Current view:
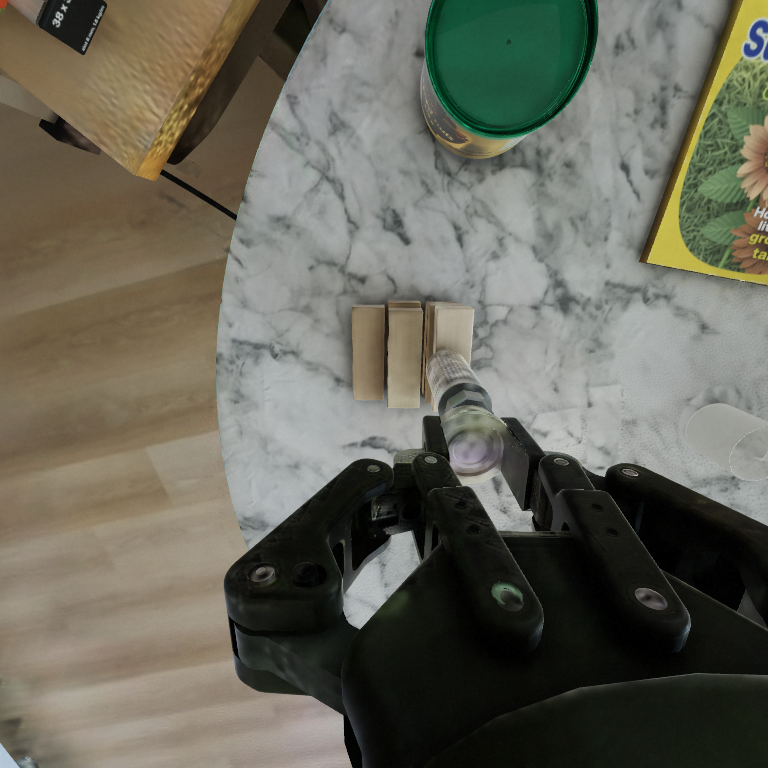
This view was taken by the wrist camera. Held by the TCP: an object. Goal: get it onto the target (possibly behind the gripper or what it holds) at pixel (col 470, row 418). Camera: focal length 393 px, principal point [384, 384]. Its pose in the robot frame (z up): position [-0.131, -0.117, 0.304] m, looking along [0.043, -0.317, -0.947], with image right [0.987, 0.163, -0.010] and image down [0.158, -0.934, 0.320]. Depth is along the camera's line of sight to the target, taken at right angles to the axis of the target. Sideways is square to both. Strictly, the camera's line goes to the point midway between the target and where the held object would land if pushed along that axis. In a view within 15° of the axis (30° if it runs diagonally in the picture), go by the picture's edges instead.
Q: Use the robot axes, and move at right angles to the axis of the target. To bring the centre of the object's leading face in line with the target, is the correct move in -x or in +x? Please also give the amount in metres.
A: +x, 0.007 m

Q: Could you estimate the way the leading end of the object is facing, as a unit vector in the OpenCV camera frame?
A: [0.01, -0.45, 0.89]

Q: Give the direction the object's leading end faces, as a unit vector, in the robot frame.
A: [-0.02, 0.14, -0.99]

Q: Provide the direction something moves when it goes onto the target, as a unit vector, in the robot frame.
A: [0.00, 0.00, -1.00]

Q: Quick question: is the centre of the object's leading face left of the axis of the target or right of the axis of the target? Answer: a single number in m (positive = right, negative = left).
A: -0.005

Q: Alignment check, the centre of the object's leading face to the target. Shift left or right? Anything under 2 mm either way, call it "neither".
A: right

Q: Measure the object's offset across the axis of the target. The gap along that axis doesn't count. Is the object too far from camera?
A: No

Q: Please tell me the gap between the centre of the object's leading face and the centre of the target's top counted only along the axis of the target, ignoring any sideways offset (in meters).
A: 0.024 m

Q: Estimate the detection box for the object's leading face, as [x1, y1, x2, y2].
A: [433, 404, 498, 459]

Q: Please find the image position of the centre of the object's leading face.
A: [465, 433]

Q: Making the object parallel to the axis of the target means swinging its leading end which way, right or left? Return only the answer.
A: left

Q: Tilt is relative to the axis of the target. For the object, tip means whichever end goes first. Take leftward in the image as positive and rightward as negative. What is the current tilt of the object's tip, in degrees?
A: -4°

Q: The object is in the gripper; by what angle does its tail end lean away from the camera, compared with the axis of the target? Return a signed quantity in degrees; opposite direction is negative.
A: 7

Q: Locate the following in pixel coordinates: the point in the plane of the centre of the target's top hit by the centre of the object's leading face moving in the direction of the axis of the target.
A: [456, 412]
